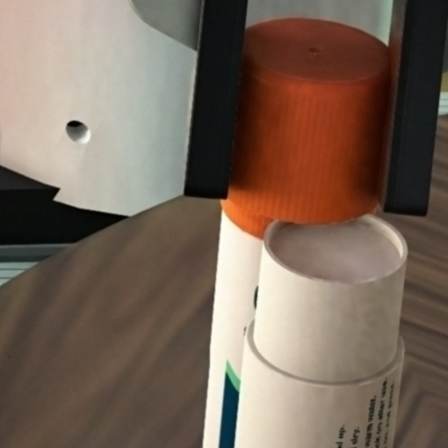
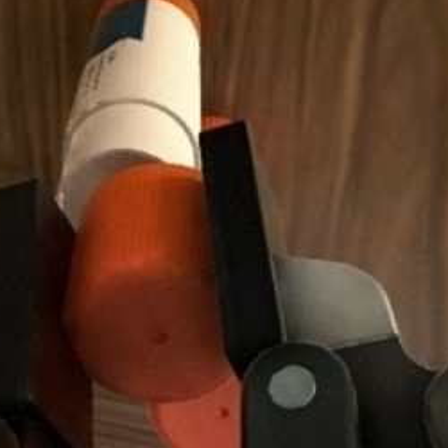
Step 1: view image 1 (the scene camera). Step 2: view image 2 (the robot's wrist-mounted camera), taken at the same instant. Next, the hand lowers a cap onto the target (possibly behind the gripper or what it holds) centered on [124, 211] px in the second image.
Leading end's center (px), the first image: (297,185)
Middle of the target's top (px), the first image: (335,243)
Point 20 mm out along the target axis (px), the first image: (347,138)
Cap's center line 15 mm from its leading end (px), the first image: (308,102)
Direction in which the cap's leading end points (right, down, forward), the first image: [-0.12, 0.89, 0.45]
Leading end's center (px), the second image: (163,235)
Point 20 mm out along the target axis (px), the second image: (115,276)
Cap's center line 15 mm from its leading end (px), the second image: (160,294)
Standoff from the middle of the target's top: 10.2 mm
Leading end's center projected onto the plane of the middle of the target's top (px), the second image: (165,204)
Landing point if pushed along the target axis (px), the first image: (291,238)
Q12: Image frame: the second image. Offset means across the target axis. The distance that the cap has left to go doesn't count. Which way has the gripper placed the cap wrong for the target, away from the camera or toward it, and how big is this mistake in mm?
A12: Toward the camera, 2.2 mm.
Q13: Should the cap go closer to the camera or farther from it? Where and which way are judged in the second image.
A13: Farther
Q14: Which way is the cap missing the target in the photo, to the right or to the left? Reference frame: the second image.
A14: It's missing it to the right.
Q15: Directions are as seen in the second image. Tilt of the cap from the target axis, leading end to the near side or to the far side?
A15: Near side
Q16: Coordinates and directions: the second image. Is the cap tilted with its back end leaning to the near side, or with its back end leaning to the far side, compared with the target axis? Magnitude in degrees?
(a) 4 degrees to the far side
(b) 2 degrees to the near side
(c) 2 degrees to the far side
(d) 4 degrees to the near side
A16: a
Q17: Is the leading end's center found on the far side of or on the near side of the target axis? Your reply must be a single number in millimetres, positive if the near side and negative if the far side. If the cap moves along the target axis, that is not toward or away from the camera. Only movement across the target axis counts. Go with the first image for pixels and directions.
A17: -0.3
